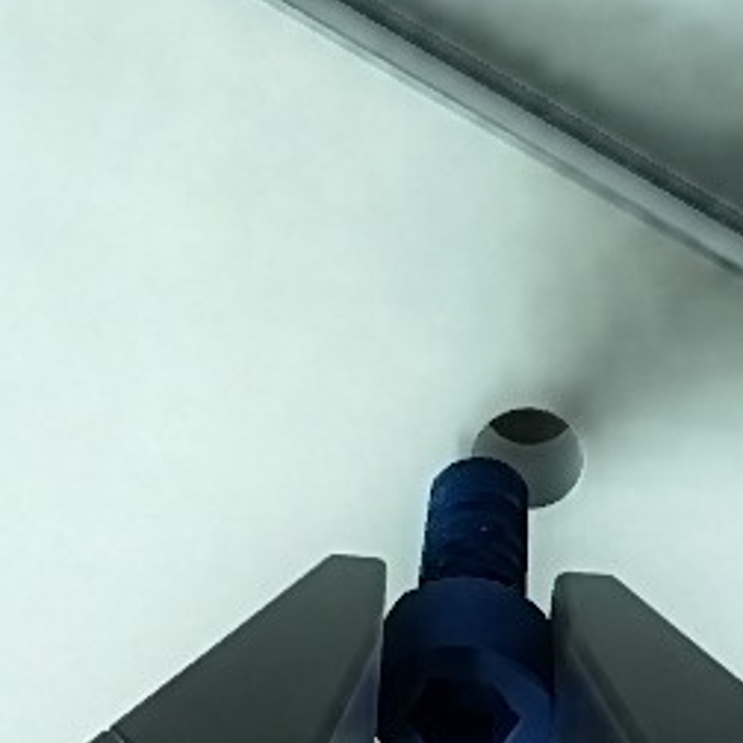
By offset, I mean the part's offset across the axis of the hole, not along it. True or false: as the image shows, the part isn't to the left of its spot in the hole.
False
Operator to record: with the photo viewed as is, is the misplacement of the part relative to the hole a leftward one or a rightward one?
Leftward
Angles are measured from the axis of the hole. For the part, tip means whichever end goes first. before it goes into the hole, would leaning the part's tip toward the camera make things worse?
yes
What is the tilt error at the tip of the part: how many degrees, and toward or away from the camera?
8° toward the camera
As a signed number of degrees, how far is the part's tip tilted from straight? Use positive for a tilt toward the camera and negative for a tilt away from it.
+8°
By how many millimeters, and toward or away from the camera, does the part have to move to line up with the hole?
2.1 mm toward the camera.
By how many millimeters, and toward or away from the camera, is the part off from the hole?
2.1 mm away from the camera.
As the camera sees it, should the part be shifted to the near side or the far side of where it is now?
the near side
